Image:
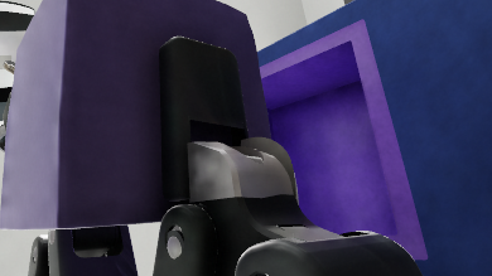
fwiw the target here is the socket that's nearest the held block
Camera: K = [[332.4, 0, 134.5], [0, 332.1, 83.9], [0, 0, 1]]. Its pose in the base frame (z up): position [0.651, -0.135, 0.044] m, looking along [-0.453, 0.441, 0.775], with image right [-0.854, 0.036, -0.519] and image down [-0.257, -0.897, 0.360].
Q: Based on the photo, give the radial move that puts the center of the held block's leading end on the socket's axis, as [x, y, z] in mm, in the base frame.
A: [0.0, -3.2, -10.0]

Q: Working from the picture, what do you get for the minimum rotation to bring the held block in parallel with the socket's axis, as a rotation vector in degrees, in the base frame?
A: [0, 0, 7]

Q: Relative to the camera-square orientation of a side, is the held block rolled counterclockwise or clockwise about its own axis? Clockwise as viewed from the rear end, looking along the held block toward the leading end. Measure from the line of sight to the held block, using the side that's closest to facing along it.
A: counterclockwise

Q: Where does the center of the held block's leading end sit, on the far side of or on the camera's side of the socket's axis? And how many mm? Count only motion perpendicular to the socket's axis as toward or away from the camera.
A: far side, 10 mm

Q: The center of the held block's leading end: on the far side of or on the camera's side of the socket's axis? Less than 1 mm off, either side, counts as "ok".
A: far side

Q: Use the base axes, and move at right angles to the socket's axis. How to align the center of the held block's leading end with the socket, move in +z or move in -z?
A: -z

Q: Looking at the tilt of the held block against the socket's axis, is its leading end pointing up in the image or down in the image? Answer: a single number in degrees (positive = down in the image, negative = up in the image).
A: -6

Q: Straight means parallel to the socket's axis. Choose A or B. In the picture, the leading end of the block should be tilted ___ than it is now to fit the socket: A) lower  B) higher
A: A

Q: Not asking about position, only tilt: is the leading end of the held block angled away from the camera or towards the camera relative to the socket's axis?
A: away

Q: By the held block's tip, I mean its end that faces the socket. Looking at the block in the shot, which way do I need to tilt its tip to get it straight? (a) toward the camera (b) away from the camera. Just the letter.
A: a

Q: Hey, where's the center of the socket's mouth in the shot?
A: (287, 145)

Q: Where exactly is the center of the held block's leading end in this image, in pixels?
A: (200, 125)

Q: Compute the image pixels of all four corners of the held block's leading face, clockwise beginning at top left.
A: (150, 77), (249, 11), (292, 213), (160, 219)

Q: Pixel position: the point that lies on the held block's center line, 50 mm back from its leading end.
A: (68, 109)

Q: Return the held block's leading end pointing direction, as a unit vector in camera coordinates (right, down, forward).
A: [0.86, 0.15, 0.49]

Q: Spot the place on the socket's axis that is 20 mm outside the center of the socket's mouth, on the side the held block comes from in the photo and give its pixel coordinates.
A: (251, 135)

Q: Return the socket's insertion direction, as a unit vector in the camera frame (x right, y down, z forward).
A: [0.85, 0.27, 0.45]

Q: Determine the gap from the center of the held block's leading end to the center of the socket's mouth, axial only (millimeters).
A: 35 mm

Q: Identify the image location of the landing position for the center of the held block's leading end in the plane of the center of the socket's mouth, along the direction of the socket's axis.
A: (265, 143)

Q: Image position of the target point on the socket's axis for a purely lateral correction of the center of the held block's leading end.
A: (221, 126)
